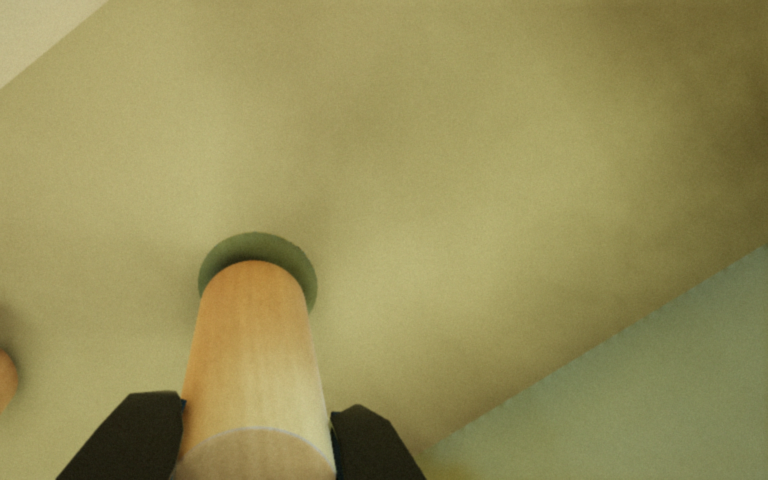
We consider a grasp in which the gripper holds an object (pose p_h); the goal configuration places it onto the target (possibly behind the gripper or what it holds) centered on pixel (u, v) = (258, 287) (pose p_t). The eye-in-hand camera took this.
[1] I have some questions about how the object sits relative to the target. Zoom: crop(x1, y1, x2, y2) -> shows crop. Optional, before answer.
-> crop(10, 100, 370, 460)
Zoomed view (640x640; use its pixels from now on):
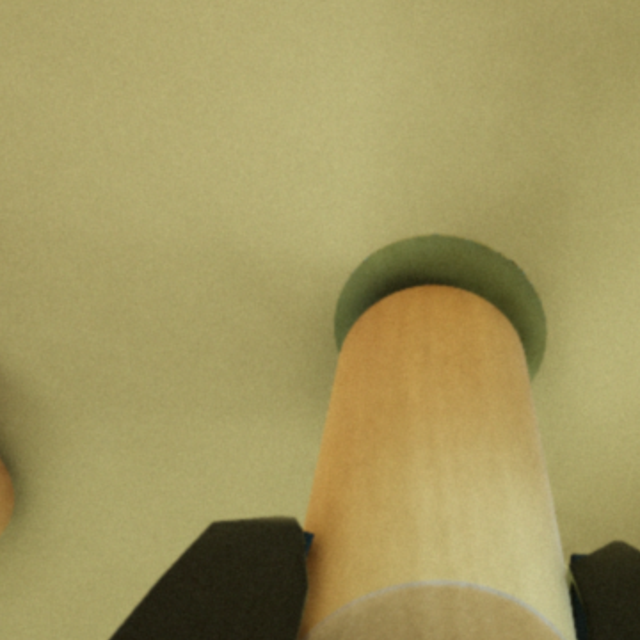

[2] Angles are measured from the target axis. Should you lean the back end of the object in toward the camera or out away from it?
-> away

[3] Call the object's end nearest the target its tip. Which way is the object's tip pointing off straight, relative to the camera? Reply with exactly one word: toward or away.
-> away

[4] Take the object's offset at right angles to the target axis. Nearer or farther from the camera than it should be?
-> farther

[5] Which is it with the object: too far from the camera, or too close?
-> Too far from the camera, 4 mm.

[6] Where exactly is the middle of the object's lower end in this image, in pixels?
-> (433, 372)

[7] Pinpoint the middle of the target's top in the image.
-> (441, 333)

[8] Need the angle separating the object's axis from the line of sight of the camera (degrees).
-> 21

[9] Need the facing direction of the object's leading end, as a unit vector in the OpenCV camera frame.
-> [-0.17, -0.27, 0.95]

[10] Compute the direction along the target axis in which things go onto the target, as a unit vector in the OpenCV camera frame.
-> [-0.05, -0.39, 0.92]

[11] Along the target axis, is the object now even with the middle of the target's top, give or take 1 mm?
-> No

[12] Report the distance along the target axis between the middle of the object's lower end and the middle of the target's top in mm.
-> 7 mm

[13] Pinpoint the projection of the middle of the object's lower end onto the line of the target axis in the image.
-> (436, 352)

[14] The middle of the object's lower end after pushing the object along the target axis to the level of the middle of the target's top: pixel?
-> (437, 352)

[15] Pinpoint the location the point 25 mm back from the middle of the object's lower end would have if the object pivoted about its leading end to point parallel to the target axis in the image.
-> (412, 458)
